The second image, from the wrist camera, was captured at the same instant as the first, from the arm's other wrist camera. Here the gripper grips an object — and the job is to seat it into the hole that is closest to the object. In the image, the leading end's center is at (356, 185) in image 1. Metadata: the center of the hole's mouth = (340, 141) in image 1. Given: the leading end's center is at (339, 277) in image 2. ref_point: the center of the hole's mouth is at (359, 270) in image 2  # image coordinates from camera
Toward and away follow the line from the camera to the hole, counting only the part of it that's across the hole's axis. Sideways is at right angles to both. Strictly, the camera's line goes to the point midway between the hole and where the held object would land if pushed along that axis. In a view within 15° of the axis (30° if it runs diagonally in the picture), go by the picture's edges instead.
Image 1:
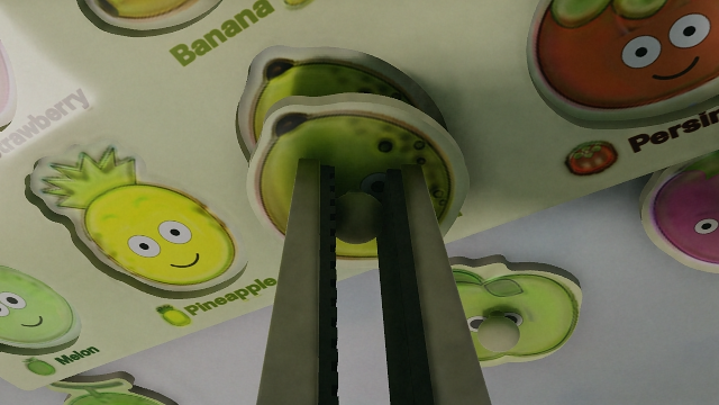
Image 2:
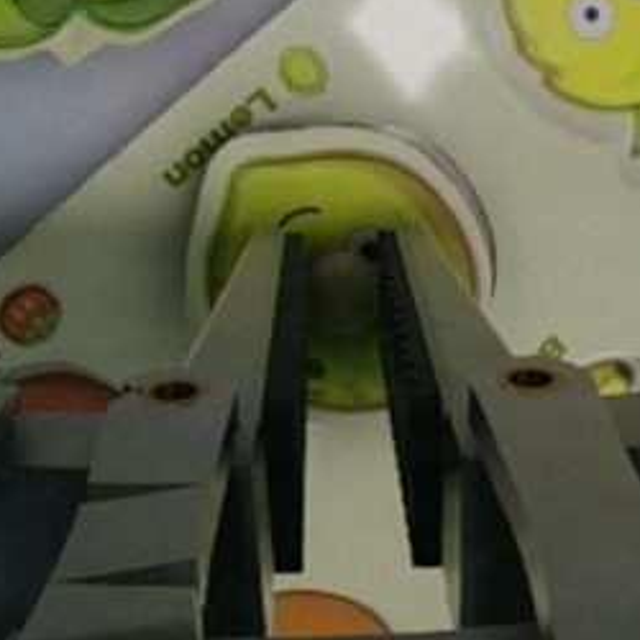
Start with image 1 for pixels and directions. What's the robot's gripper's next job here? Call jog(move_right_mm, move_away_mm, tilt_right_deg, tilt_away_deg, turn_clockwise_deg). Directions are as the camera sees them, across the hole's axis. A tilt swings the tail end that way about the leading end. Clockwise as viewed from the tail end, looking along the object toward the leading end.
jog(-5.2, -2.1, -6, 2, 0)
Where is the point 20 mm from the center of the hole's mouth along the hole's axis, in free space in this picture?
(330, 198)
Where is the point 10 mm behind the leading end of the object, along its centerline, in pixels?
(357, 216)
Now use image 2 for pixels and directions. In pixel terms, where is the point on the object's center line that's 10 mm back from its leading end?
(340, 295)
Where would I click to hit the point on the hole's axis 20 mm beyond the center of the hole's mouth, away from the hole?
(378, 300)
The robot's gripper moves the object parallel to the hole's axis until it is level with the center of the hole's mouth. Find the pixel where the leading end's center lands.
(330, 260)
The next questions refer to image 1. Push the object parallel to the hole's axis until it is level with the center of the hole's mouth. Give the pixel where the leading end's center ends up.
(360, 151)
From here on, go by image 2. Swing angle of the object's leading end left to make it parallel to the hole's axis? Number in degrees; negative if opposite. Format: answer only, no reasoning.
6
